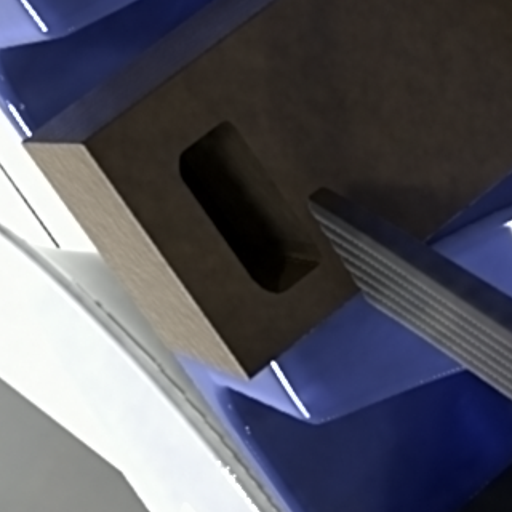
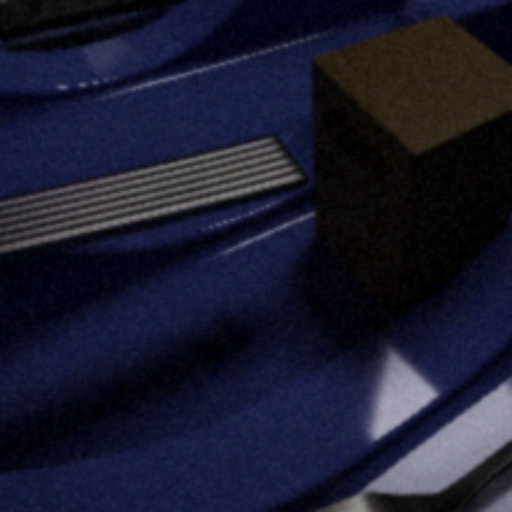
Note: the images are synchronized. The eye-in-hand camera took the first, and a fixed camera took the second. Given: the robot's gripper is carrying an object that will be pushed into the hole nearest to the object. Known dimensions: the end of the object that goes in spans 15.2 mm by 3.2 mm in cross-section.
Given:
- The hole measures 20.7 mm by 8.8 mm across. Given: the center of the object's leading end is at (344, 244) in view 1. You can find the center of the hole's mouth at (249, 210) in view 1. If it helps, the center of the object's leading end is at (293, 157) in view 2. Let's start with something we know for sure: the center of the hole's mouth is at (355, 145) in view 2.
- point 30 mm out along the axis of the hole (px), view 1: (339, 222)
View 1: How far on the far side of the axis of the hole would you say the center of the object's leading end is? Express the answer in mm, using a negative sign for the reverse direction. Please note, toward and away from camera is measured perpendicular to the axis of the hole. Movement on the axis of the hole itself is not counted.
8.5
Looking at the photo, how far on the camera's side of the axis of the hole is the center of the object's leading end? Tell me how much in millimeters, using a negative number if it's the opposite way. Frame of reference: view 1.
-8.5
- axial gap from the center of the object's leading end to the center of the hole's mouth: 9.9 mm
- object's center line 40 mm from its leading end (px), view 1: (479, 330)
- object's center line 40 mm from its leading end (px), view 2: (77, 211)
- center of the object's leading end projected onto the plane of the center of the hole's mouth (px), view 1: (314, 239)
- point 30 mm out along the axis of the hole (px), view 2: (218, 205)
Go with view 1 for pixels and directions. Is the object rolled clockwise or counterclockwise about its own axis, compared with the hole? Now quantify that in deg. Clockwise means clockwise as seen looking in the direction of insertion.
clockwise, 1.3°
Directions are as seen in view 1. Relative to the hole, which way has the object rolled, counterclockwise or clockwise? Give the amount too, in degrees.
clockwise, 1.3°
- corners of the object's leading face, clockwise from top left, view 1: (300, 197), (320, 183), (387, 290), (367, 304)
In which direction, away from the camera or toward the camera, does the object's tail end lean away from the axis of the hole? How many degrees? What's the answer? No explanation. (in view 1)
toward, 1.2°
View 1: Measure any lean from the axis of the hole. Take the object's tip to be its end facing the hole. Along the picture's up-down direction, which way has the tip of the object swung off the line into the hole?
Upward
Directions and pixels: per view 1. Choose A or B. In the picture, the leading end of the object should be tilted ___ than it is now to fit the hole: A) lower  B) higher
A
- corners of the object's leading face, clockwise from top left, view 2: (278, 130), (311, 175), (310, 185), (277, 140)
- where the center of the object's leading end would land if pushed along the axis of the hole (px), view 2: (334, 140)
